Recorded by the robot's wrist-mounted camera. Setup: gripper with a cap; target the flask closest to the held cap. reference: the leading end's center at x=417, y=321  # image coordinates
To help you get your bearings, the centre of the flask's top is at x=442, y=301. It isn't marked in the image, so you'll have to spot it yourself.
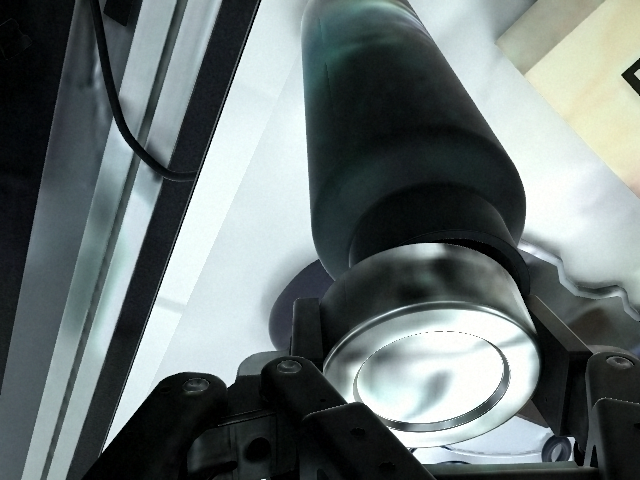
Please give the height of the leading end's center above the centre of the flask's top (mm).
3.1

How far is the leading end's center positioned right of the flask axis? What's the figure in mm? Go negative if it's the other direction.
-8.3

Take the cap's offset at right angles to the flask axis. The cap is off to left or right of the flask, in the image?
Left

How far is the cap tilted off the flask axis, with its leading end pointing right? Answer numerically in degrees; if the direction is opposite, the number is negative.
1.3

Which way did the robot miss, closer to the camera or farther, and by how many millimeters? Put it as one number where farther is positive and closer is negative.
+2.0 mm

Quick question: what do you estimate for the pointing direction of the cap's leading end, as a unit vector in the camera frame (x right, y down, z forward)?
[-0.03, -0.61, 0.79]

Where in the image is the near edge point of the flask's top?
x=424, y=233

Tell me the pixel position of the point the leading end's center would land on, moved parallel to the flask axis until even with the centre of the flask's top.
x=415, y=314

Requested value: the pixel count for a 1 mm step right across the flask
3.7

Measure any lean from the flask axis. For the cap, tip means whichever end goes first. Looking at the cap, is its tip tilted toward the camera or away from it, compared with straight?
toward

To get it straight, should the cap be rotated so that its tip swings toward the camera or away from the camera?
Away from the camera

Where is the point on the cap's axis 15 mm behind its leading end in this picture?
x=426, y=364
